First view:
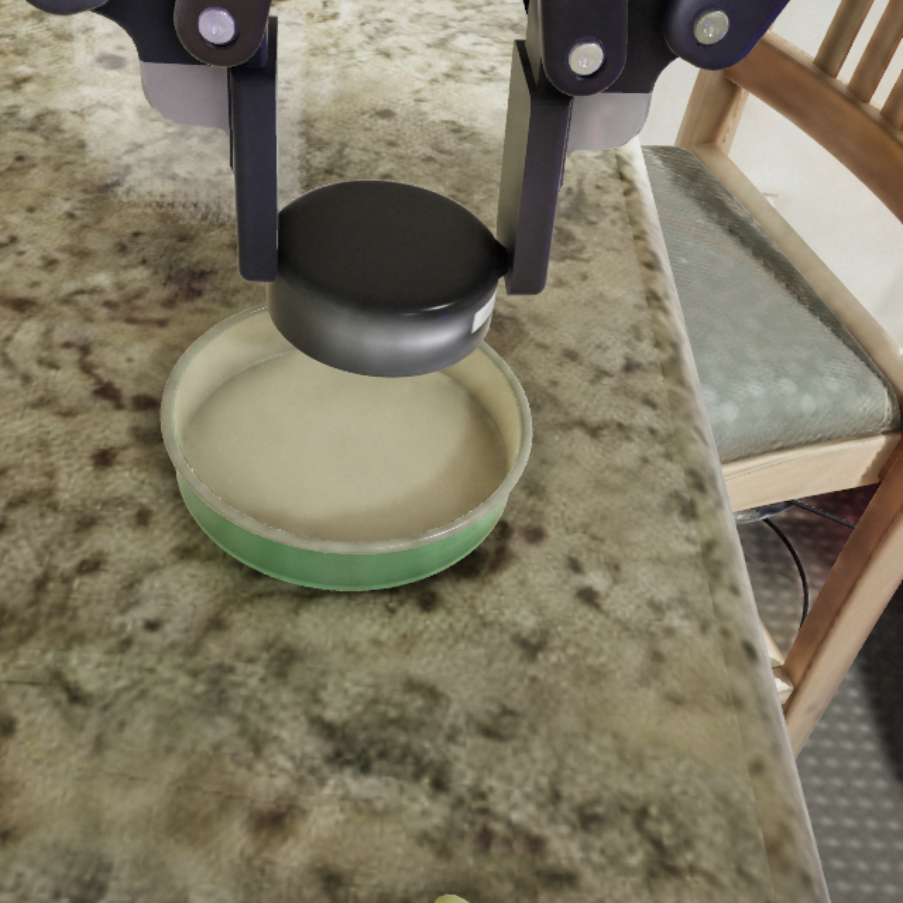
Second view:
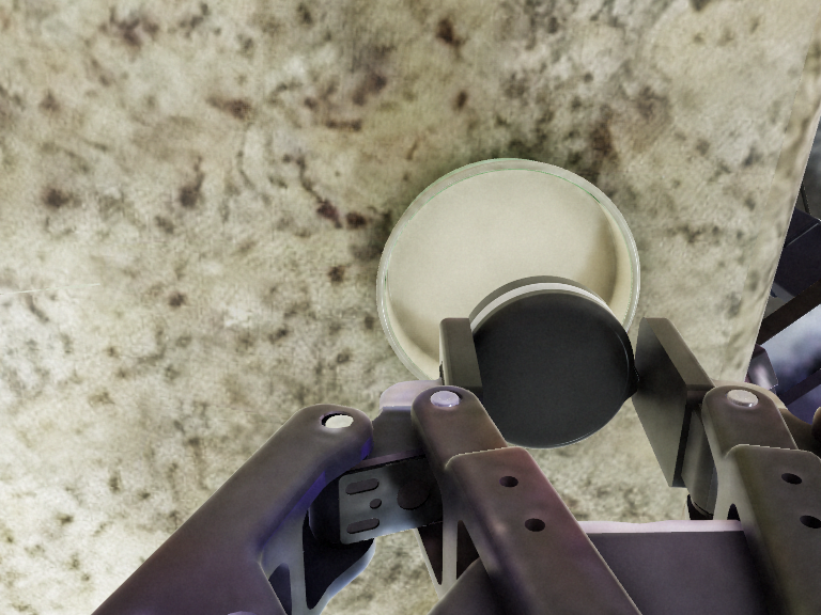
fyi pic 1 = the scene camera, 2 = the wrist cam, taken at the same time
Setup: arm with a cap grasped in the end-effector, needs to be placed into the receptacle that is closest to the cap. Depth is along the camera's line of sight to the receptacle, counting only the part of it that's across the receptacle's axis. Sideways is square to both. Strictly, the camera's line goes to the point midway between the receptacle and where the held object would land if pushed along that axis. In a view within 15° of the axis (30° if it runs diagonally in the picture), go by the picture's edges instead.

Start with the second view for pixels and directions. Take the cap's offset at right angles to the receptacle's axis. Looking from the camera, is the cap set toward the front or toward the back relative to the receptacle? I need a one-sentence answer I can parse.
It is set toward the back.
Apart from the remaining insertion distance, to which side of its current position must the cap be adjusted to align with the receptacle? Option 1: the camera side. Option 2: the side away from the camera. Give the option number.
1
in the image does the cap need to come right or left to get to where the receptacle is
left
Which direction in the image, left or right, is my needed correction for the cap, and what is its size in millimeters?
Left, 1.6 mm
